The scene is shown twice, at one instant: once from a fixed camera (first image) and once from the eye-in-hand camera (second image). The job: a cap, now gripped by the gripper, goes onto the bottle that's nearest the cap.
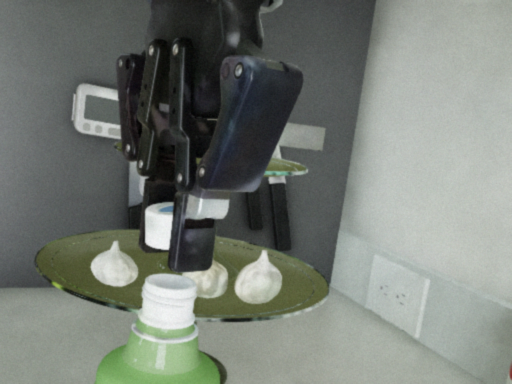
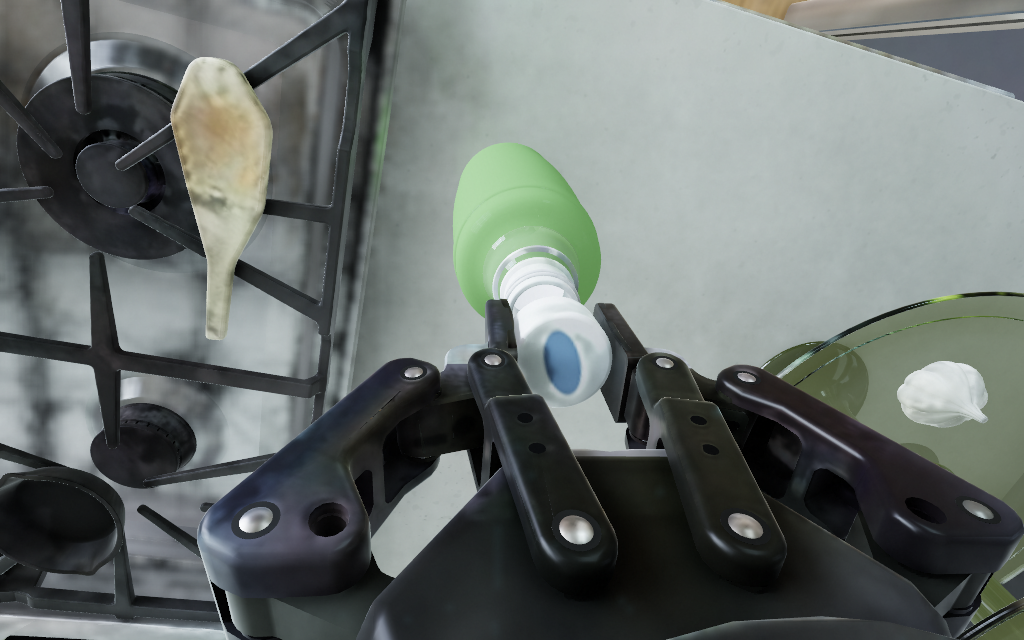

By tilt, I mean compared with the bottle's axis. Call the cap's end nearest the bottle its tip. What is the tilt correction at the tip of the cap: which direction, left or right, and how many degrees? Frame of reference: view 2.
Right, 3.0°

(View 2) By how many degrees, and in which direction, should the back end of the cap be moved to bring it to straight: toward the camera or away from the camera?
6.5°, away from the camera
